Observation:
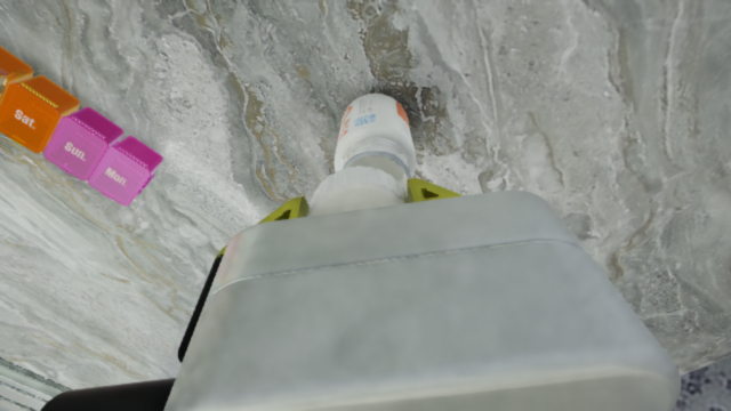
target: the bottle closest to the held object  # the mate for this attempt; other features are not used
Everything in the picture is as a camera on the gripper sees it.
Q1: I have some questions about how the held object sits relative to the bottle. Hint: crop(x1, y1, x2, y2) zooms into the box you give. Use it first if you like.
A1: crop(260, 80, 440, 260)
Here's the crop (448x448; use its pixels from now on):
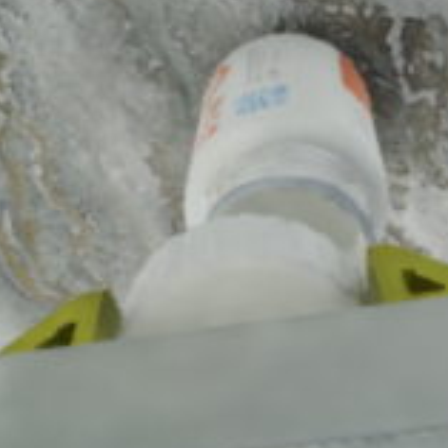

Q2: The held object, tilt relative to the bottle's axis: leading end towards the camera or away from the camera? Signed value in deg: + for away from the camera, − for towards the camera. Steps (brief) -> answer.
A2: Leading end at (249, 331)
10 mm back along its center line: (250, 360)
If it were straight, that would be at (247, 367)
The difference has a component of 6.5 px towards the camera
At about 5.18 px/mm, that's 6.5 / 5.18 = 1.3 mm
Its tail end leans asin(1.3 / 10) = 7° that way, so its leading end points away from the camera
Answer: 7

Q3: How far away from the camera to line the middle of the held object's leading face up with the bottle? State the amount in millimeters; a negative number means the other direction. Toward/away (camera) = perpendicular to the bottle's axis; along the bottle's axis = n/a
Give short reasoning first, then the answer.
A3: Leading end at (249, 331), bottle at (287, 259)
Gap along the axis ≈ 30.9 mm
Pushed straight on, it lands at (254, 241)
Its miss has a component of 16.8 px towards the camera
Scale that way ≈ 4.52 px/mm
Offset = 16.8 / 4.52 = 3.7 mm
Answer: 3.7
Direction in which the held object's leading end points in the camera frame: [-0.02, -0.43, 0.90]
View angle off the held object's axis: 27 degrees
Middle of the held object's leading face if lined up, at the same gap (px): (287, 351)
